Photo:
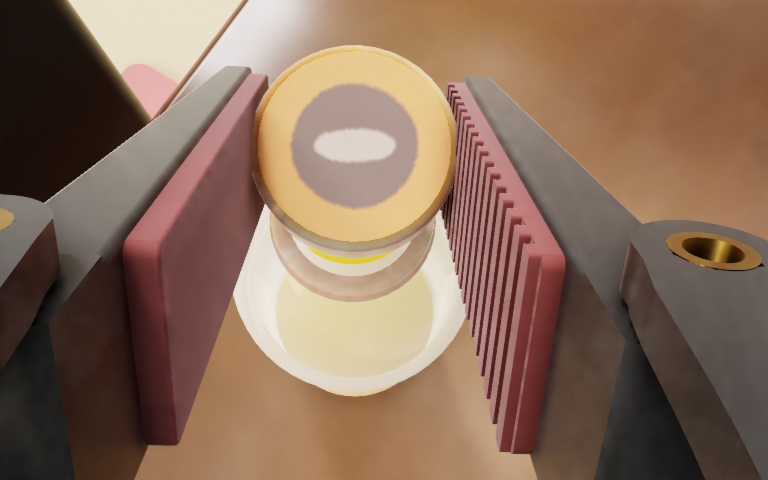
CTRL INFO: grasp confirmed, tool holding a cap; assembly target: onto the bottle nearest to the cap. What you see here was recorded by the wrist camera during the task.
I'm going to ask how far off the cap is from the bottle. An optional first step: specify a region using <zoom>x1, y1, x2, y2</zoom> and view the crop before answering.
<zoom>180, 60, 520, 400</zoom>
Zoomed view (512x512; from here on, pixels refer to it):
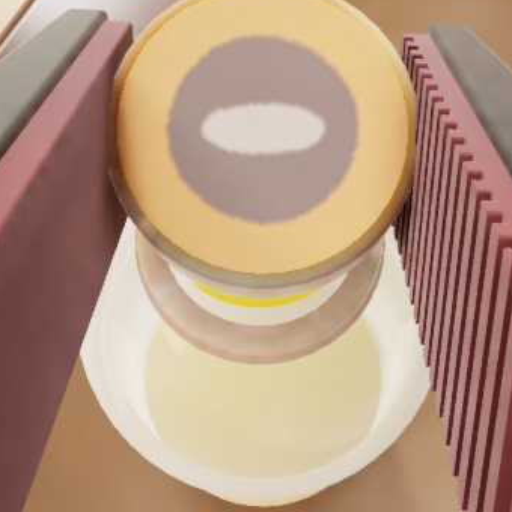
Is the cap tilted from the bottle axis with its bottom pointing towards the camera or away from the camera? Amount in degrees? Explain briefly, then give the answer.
If it were straight, the cap would be seen about 20° from end-on
It's seen about 11° from end-on
Its back end leans 20 - 11 = 9° towards the camera, so its bottom points away from the camera
Answer: Away, 9°
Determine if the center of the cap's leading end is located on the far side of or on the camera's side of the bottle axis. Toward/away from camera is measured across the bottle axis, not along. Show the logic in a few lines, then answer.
Bottom at [263, 155], bottle at [260, 229]
Gap along the axis ≈ 24.4 mm
Pushed straight on, it lands at [263, 216]
Its miss has a component of 13.3 px away from the camera
Scale that way ≈ 7.14 px/mm
Offset = 13.3 / 7.14 = 1.9 mm
Answer: Far side
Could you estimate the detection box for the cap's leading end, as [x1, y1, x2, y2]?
[119, 15, 406, 298]
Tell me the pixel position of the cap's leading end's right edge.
[407, 154]
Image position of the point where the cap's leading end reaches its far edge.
[262, 14]
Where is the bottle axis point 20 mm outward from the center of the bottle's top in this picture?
[259, 183]
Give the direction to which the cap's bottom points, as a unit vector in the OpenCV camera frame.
[-0.04, 0.09, 1.00]
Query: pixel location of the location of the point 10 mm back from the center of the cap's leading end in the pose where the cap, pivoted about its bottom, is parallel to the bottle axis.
[263, 122]
